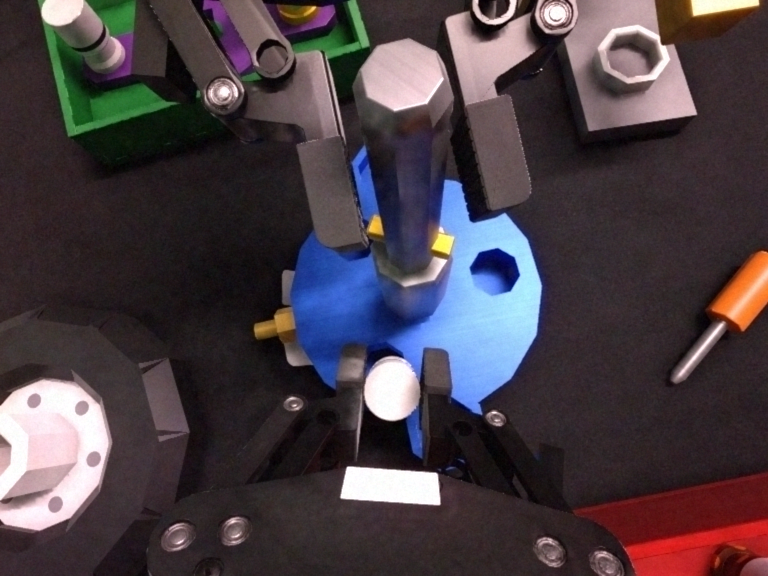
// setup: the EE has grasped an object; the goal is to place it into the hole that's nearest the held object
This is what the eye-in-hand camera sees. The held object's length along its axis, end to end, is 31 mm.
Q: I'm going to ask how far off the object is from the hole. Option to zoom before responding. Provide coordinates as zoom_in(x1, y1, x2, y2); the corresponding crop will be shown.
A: zoom_in(350, 310, 470, 430)
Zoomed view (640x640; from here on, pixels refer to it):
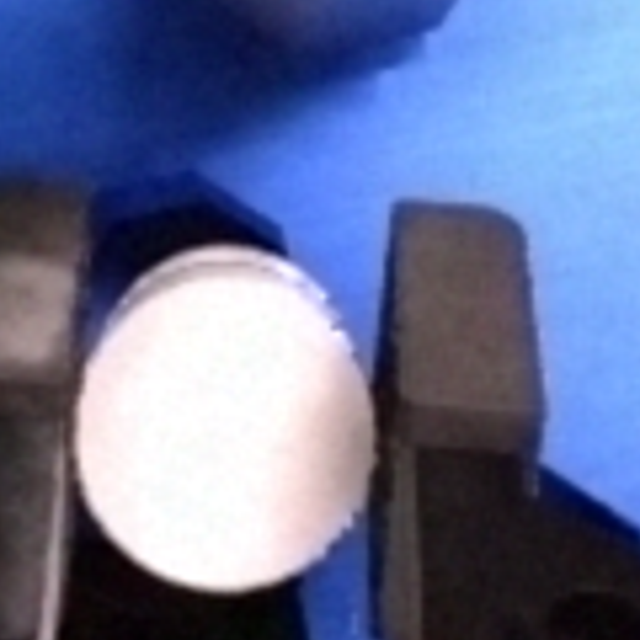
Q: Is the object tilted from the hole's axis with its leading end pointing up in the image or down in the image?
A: Up
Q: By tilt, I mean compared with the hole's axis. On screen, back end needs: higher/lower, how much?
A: Higher, 9°
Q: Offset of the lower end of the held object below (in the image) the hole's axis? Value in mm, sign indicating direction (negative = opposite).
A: +5.0
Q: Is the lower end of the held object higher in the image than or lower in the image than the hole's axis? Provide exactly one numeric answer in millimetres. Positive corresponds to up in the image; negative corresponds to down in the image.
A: -5.0
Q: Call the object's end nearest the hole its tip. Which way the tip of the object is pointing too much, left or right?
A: It points too much to the left.
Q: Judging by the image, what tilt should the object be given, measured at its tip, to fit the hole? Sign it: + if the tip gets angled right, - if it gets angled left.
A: 3°
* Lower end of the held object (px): [225, 374]
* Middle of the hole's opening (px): [167, 306]
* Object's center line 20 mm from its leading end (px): [225, 410]
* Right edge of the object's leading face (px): [353, 373]
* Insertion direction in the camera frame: [0.07, 0.24, 0.97]
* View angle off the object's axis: 6°
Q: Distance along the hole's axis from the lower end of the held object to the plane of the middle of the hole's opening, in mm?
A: Hard to tell from nearly end-on: about 0 to 13 mm. A look from the side would help.
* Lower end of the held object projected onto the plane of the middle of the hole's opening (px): [227, 376]
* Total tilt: 10°
